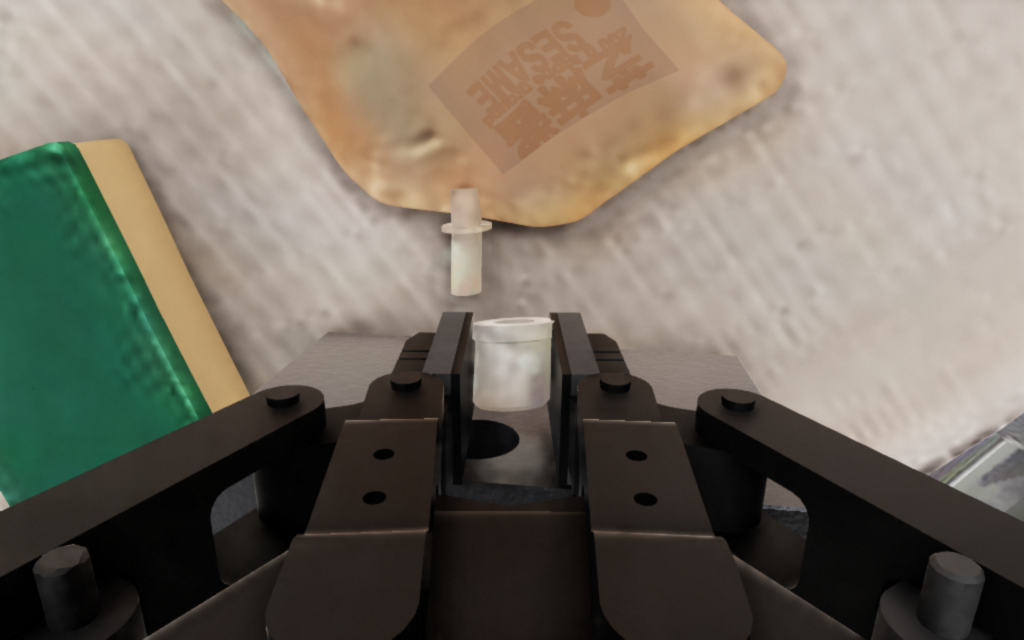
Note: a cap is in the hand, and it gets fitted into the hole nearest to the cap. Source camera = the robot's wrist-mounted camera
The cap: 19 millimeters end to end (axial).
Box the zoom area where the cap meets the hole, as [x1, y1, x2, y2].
[430, 290, 680, 540]
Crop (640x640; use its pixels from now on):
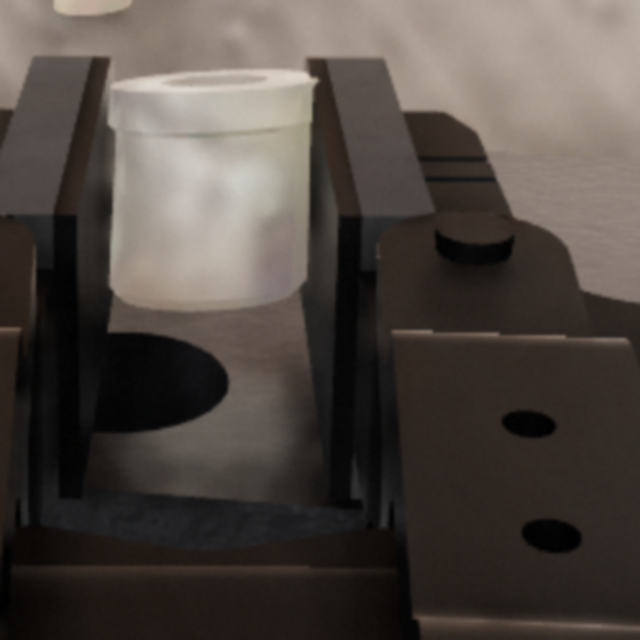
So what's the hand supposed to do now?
Tilt the cap's back end 12° toward the viewer, pivoting on its leading end. Shift the cap 7.0 mm to the left and 2.9 mm toward the viewer. Then slide it straight in.
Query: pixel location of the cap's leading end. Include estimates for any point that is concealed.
(203, 297)
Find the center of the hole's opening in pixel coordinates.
(118, 379)
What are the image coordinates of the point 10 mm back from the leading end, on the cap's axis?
(208, 179)
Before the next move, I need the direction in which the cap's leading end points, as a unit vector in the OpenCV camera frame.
[-0.04, 1.00, 0.08]
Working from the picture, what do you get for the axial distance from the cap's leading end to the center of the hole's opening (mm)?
6.2
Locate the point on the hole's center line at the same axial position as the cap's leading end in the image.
(119, 310)
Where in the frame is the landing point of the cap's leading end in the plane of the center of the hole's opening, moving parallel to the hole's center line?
(201, 365)
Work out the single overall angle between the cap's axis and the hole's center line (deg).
12
